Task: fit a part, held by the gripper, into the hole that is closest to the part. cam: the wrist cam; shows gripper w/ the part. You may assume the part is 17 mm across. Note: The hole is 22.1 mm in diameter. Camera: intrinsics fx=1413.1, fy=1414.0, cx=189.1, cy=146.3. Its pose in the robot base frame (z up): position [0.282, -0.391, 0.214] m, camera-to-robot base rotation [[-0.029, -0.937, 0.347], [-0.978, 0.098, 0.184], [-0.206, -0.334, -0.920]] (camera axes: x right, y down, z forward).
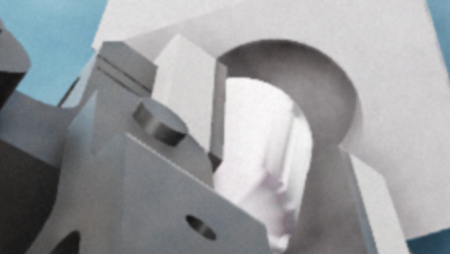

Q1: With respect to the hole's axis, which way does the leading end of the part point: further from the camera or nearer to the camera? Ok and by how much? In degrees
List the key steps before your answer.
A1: If it were straight, the part would be seen about 20° from end-on
It's seen about 29° from end-on
Its tail end leans 29 - 20 = 9° further from the camera, so its leading end points nearer to the camera
Answer: 9° nearer
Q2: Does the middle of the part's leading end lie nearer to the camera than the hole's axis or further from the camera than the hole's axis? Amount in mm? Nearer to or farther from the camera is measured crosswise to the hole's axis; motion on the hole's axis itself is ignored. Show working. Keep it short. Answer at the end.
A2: Leading end at (241, 141), hole at (273, 125)
Gap along the axis ≈ 5.2 mm
Pushed straight in, it lands at (241, 127)
Its miss has a component of 1.2 px further from the camera
Scale that way ≈ 7.65 px/mm
Offset = 1.2 / 7.65 = 0.2 mm
Answer: 0.2 mm further
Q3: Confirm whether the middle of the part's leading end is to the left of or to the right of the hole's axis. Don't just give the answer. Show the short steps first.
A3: Leading end at (241, 141), hole at (273, 125)
Gap along the axis ≈ 5.2 mm
Pushed straight in, it lands at (241, 127)
Its miss has a component of 32.2 px to the left
Scale that way ≈ 8.09 px/mm
Offset = 32.2 / 8.09 = 4.0 mm
Answer: Left
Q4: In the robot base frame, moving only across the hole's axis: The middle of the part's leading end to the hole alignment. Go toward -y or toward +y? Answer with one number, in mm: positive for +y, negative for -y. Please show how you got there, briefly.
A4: Move to the right ≈ 4.0 mm, along [-0.02, -0.99, -0.15]
Move further from the camera ≈ -0.2 mm, along [-0.77, 0.11, -0.63]
y: 4.0 × -0.99 + -0.2 × 0.11 = -4.0 mm
Answer: -4.0
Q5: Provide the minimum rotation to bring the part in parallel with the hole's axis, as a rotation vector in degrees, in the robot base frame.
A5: [5, 8, 5]
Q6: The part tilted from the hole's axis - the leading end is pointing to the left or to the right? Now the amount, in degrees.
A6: 6° right
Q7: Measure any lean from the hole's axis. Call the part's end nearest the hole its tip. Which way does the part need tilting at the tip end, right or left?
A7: Left
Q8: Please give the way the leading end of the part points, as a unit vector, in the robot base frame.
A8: [0.75, -0.02, -0.67]
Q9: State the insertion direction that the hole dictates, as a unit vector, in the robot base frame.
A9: [0.64, 0.11, -0.76]
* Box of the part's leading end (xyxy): [171, 77, 311, 202]
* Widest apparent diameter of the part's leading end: 141 px
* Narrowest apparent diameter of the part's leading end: 123 px
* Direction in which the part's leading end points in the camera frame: [0.13, -0.48, 0.87]
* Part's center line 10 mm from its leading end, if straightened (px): (241, 171)
